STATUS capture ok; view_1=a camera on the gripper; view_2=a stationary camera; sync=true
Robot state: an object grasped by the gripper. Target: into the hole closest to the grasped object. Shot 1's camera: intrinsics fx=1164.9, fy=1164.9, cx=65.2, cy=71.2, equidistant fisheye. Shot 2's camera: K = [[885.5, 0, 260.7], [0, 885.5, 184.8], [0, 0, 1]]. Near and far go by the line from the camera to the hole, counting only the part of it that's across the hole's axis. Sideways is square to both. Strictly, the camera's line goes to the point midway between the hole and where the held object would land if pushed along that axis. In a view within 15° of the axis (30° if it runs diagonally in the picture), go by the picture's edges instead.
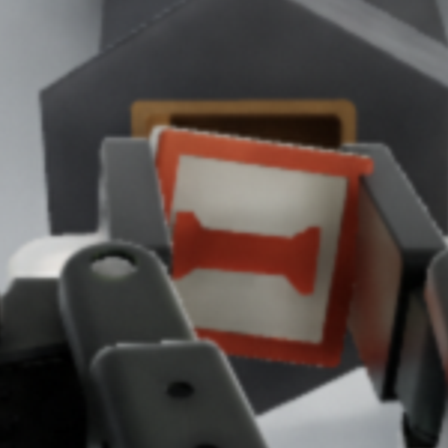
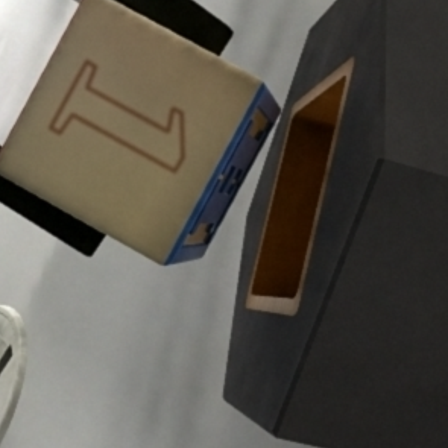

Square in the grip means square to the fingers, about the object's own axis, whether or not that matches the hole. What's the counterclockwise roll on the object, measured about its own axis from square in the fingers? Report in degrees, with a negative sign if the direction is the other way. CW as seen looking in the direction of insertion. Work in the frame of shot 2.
-7.1
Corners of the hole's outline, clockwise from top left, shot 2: (292, 115), (347, 71), (296, 298), (249, 296)
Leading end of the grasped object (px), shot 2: (231, 180)
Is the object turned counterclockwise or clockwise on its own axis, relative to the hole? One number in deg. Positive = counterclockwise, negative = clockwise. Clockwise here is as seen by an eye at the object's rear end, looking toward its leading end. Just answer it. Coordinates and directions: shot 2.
-9.9
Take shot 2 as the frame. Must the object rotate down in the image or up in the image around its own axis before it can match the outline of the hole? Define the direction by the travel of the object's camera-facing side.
Up
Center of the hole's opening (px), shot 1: (243, 209)
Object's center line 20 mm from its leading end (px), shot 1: (243, 240)
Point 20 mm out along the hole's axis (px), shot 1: (222, 248)
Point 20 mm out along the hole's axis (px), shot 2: (174, 162)
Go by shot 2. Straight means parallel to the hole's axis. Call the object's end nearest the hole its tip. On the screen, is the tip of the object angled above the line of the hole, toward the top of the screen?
No
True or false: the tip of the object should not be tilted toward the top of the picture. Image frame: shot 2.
False
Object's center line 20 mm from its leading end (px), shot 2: (123, 122)
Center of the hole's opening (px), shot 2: (294, 194)
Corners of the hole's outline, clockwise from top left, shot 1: (142, 114), (341, 113), (342, 302), (152, 296)
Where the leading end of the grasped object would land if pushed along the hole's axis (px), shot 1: (240, 209)
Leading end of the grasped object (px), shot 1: (230, 229)
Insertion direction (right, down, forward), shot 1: [0.30, -0.19, 0.93]
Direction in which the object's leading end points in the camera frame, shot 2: [0.87, 0.47, -0.12]
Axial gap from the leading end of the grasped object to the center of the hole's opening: 10.5 mm
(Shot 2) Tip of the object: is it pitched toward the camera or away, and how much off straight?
Toward, 16.7°
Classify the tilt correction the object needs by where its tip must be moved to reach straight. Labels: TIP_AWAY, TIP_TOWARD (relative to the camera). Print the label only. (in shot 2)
TIP_AWAY
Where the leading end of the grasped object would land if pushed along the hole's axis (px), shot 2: (293, 197)
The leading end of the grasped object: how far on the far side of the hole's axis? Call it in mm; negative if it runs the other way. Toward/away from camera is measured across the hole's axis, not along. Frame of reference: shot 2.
-0.1
